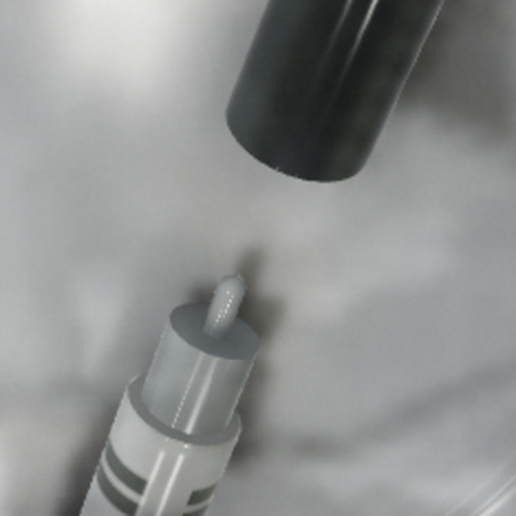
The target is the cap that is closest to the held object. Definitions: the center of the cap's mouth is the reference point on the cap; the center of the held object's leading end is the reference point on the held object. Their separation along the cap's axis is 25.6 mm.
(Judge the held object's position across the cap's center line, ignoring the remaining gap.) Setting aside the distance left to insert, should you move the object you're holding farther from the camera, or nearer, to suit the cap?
Nearer
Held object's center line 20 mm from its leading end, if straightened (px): (189, 385)
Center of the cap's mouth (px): (297, 131)
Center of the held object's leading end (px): (236, 275)
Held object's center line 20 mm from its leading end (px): (182, 411)

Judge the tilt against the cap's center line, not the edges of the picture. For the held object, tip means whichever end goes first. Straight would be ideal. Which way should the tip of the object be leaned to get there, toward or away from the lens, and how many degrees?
Toward the lens, 15°

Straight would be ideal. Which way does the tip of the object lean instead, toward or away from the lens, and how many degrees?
Away from the lens, 15°
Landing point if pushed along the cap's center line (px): (310, 103)
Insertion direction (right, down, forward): [0.28, -0.73, -0.62]
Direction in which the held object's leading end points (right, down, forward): [0.31, -0.86, -0.41]
